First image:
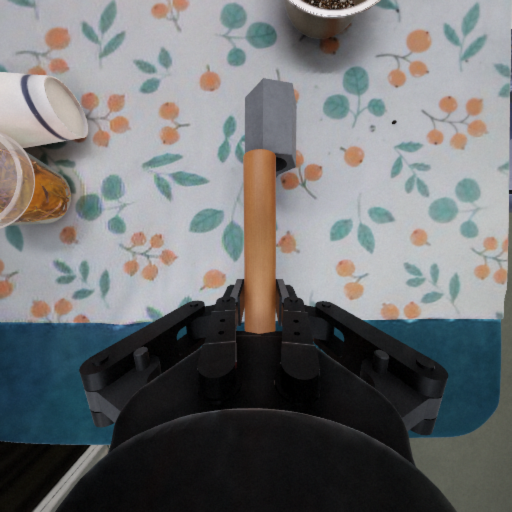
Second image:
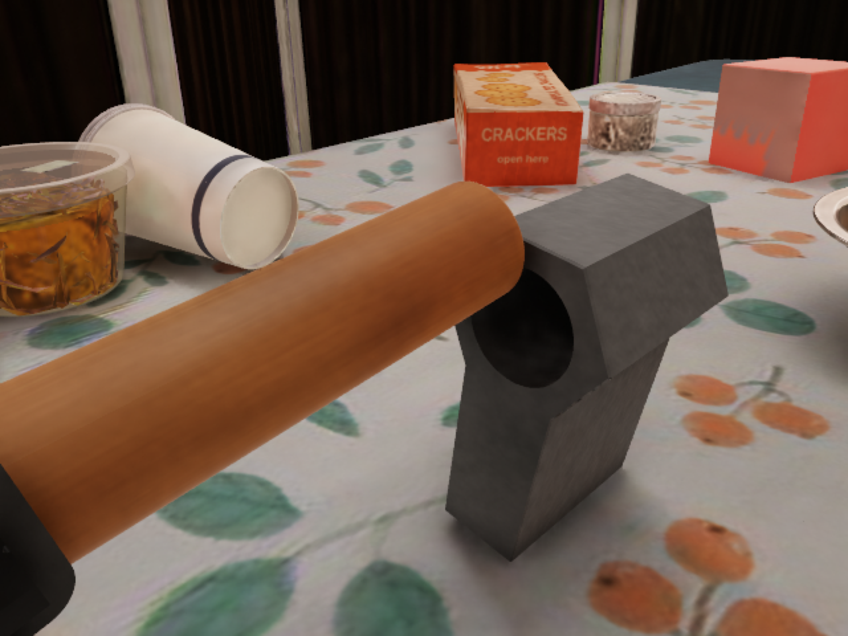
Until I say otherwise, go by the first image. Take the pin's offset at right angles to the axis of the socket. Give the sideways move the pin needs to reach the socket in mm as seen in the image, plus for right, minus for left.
+9.5 mm

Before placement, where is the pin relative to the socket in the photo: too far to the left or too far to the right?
It's too far to the left.

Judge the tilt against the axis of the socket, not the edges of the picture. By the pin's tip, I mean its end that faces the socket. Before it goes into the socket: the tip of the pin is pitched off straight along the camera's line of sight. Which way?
Toward the lens

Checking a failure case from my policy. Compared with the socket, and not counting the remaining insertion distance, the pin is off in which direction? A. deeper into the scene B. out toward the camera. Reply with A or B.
B

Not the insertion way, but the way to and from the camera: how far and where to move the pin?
18.7 mm farther from the camera

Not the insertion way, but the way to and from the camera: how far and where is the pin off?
18.7 mm too close to the camera
